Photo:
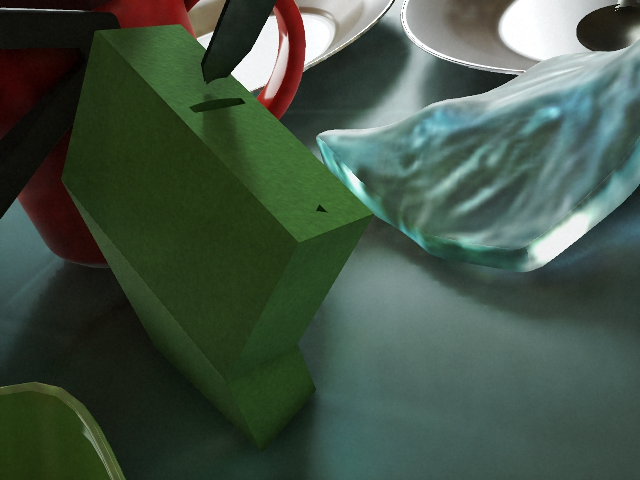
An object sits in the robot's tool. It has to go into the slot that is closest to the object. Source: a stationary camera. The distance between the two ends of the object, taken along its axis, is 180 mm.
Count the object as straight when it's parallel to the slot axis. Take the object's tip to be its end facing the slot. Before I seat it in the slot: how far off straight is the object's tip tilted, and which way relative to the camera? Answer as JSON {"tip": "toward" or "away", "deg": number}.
{"tip": "away", "deg": 18.6}
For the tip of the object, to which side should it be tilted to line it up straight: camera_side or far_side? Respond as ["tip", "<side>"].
["tip", "camera_side"]
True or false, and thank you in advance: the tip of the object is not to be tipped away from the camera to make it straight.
True
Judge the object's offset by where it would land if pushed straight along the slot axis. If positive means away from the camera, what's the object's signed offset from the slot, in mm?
+7.3 mm
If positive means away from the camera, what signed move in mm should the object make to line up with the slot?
-7.3 mm
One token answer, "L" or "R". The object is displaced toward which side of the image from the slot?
L
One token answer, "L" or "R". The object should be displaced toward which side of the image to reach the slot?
R
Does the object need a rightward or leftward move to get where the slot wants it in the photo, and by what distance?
Rightward, 2.5 mm
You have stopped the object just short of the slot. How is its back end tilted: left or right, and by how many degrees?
Right, 4.4°
